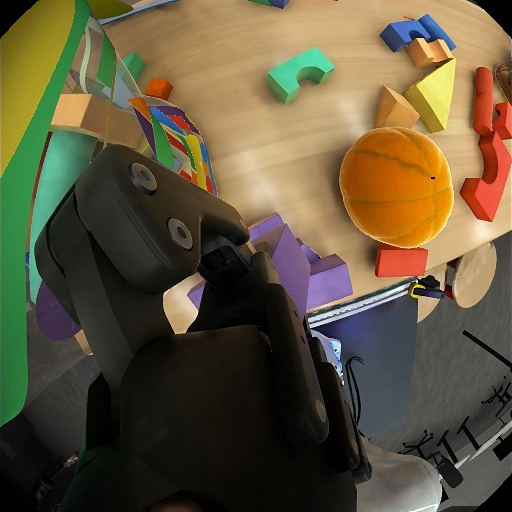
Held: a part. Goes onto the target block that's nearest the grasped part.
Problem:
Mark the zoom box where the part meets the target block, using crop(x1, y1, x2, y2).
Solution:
crop(170, 160, 360, 350)
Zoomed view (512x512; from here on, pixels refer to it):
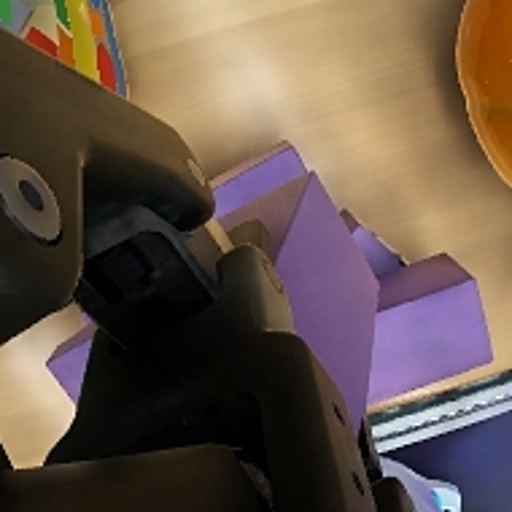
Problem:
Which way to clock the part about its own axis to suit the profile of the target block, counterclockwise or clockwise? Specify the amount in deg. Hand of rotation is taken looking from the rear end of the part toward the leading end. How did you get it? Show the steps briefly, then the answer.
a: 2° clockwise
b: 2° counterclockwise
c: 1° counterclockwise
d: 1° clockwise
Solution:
Across its leading end, its midline runs from (195, 229) to (263, 332)
Matched to the target block, that would run from (197, 228) to (261, 332)
So it's rolled about 2° counterclockwise
Answer: a
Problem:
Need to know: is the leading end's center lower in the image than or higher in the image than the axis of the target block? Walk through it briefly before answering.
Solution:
Leading end at (230, 282), target block at (234, 229)
Gap along the axis ≈ 81.8 mm
Pushed straight on, it lands at (232, 222)
Its miss has a component of 6.6 px up in the image
Scale that way ≈ 2.39 px/mm
Offset = 6.6 / 2.39 = 2.8 mm
Answer: higher
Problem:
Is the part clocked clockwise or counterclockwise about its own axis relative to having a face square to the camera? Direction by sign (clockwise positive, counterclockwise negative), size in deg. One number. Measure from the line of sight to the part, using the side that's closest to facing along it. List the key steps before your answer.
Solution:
Across its leading end, its midline runs from (195, 229) to (263, 332)
Square to the camera, that would run from (173, 251) to (286, 312)
So it's rolled about 33° clockwise
Answer: 33
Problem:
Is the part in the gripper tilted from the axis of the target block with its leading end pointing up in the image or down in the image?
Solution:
up
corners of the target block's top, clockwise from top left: (131, 234), (293, 143), (337, 224), (178, 310)
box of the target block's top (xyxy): [131, 143, 337, 310]
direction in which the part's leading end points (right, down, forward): [0.25, -0.43, 0.87]
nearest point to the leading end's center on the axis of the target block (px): (232, 291)
